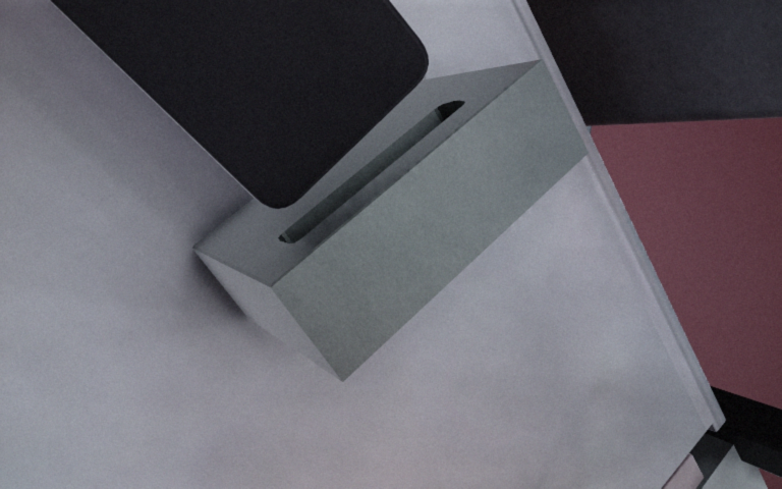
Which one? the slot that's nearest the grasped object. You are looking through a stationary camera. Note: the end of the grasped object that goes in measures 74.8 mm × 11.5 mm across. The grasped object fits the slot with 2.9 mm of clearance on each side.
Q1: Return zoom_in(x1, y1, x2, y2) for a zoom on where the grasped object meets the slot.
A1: zoom_in(130, 0, 530, 400)
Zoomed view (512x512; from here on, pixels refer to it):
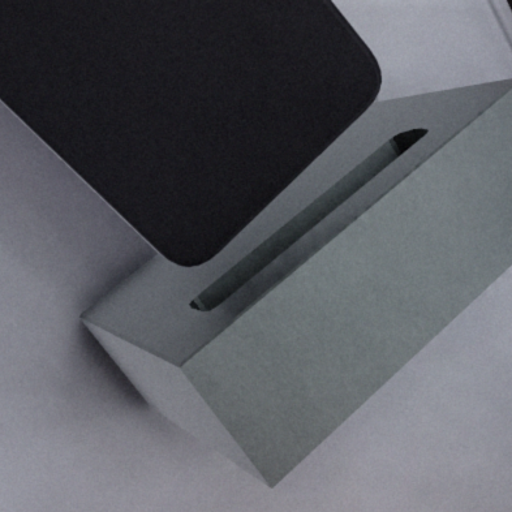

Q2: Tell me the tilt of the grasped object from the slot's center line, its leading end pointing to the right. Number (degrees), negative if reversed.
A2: 10

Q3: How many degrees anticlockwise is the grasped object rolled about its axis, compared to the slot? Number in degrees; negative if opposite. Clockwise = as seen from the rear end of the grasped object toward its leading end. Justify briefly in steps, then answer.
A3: Across its leading end, its midline runs from [201, 266] to [379, 93]
Matched to the slot, that would run from [209, 271] to [365, 93]
So it's rolled about 15° clockwise
Answer: -15

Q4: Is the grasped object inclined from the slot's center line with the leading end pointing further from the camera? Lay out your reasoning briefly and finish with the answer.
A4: If it were straight, the grasped object would be seen about 76° from end-on
It's seen about 74° from end-on
Its rear end leans 76 - 74 = 2° nearer to the camera, so its leading end points further from the camera
Answer: Yes

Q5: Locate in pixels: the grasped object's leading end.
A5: [290, 179]

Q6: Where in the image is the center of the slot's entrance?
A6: [312, 214]

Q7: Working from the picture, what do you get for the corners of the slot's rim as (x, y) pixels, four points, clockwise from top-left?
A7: [184, 305], [400, 130], [435, 126], [208, 313]

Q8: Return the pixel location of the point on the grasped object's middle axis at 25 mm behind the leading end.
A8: [224, 107]

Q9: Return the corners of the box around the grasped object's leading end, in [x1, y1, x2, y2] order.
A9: [198, 91, 386, 271]

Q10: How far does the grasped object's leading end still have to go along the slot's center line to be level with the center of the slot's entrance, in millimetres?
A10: 11.0 mm

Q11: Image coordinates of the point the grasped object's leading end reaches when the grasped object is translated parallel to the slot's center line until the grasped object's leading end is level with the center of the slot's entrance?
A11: [312, 214]

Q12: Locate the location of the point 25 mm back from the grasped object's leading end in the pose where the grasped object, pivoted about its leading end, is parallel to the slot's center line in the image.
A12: [237, 96]

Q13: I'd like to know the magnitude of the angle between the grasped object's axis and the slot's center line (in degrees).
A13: 10°
